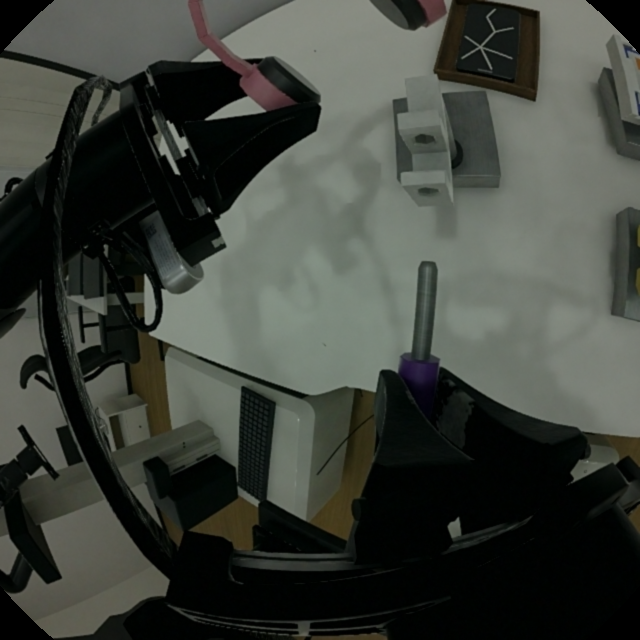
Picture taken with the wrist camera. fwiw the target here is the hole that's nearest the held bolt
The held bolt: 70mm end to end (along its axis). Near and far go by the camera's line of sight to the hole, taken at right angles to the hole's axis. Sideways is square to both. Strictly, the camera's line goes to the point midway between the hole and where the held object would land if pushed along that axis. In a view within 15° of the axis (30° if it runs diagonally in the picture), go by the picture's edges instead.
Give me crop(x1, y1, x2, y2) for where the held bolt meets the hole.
crop(320, 120, 560, 360)
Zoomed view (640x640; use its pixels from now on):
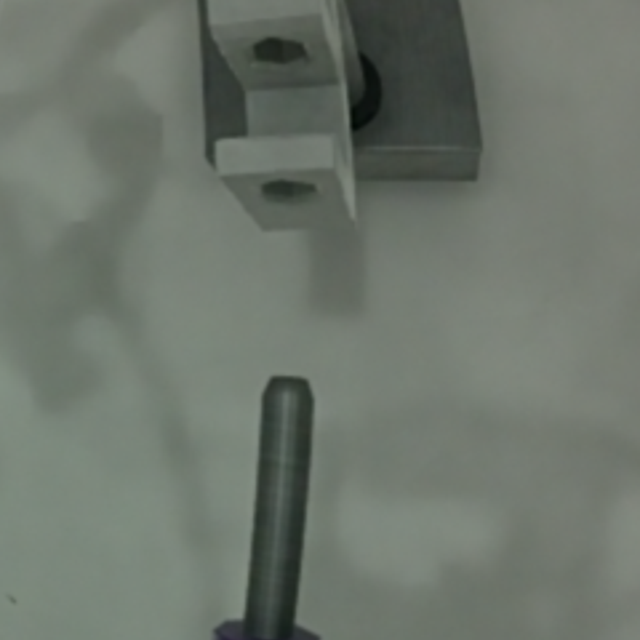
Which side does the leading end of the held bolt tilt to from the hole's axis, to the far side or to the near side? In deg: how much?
near side, 1°
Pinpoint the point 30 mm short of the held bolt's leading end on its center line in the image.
(273, 580)
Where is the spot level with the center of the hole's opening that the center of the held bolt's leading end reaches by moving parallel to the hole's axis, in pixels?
(286, 181)
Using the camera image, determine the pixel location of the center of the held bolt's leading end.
(289, 377)
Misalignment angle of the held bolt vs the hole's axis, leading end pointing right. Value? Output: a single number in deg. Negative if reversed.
1
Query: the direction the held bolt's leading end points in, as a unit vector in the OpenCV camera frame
[0.04, -0.99, -0.16]
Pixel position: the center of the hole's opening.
(286, 192)
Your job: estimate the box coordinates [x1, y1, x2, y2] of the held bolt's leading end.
[266, 374, 311, 379]
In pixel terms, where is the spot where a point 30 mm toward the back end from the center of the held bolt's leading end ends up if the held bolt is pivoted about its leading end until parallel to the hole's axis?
(278, 582)
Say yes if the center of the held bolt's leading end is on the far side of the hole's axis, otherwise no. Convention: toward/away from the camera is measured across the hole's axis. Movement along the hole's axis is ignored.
no
